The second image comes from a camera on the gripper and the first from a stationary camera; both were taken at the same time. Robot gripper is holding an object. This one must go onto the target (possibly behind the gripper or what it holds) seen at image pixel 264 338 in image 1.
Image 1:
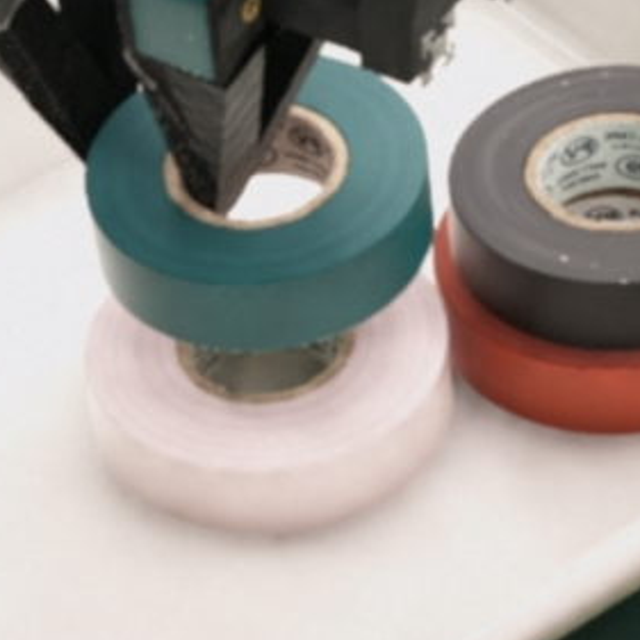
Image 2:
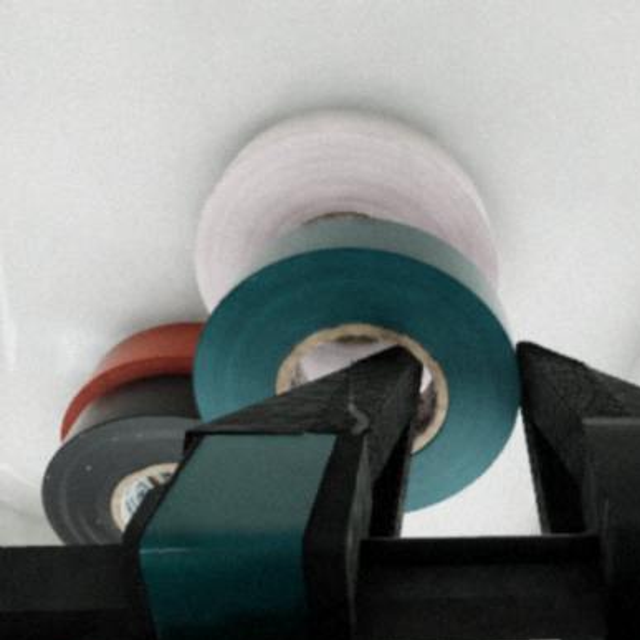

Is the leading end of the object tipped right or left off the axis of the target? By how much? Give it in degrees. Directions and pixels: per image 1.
1.1 degrees right
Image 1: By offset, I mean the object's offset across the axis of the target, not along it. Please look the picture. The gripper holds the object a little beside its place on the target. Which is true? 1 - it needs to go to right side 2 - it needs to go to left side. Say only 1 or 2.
2
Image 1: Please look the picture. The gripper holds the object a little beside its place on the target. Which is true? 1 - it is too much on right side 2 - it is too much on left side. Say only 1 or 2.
1
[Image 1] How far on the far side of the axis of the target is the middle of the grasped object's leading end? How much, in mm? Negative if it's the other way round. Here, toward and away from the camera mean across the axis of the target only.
11
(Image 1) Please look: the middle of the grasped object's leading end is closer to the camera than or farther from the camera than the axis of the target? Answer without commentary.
Farther
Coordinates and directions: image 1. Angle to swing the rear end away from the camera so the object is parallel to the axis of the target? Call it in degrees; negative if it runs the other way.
2.3
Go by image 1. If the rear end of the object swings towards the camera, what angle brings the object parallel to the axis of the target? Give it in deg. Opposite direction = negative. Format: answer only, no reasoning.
-2.3
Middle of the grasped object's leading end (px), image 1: (264, 230)
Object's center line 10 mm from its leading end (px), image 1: (259, 195)
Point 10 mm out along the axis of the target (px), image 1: (260, 303)
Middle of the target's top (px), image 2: (352, 282)
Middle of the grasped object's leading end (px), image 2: (369, 357)
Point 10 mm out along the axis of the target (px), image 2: (349, 300)
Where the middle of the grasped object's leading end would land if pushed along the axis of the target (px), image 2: (373, 316)
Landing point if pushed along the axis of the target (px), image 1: (272, 302)
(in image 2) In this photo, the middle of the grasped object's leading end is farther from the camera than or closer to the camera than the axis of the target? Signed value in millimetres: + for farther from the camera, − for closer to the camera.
9
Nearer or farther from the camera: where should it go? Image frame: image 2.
nearer
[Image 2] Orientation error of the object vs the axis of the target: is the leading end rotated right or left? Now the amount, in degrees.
1.0 degrees right
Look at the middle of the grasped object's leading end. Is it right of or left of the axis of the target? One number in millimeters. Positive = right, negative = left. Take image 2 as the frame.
6
